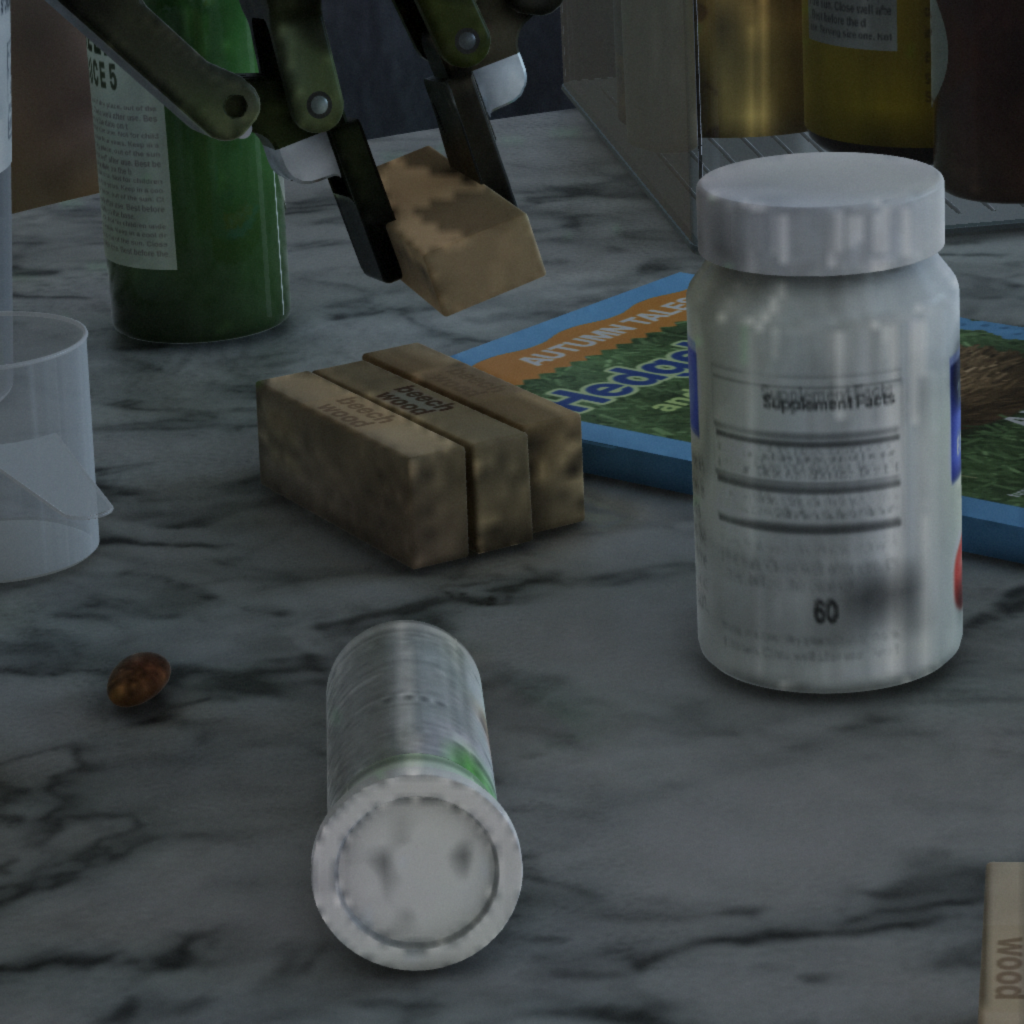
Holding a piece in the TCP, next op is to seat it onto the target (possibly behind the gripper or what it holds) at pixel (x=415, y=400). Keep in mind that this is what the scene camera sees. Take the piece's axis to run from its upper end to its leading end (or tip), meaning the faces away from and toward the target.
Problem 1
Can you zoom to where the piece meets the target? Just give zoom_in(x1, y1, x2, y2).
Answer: zoom_in(300, 30, 820, 550)
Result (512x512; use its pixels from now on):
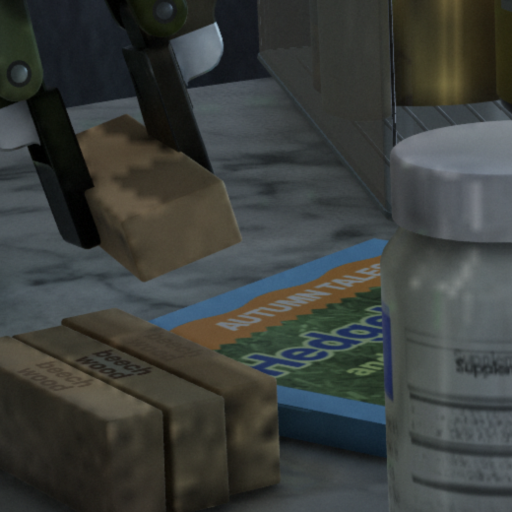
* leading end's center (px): [145, 225]
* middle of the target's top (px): [113, 364]
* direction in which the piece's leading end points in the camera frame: [0.29, 0.88, 0.38]
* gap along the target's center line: 25.9 mm
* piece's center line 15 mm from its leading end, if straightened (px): [141, 162]
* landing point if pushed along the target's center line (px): [151, 333]
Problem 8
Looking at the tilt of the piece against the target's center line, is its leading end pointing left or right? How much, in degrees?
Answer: right, 14 degrees
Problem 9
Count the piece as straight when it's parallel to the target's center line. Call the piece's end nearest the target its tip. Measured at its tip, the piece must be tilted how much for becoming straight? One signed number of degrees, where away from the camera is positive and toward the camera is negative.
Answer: -4°
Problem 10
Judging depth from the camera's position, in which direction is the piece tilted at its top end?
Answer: Toward the camera's position
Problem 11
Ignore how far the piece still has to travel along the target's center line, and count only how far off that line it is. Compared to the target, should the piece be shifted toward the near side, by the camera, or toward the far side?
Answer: Toward the near side, 23.6 mm.
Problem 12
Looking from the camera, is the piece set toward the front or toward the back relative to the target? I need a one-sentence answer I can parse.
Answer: It is set toward the back.
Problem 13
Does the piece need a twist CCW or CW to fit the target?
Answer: It needs a 13° twist CCW.
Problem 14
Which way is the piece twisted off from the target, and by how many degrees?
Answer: Clockwise, 13°
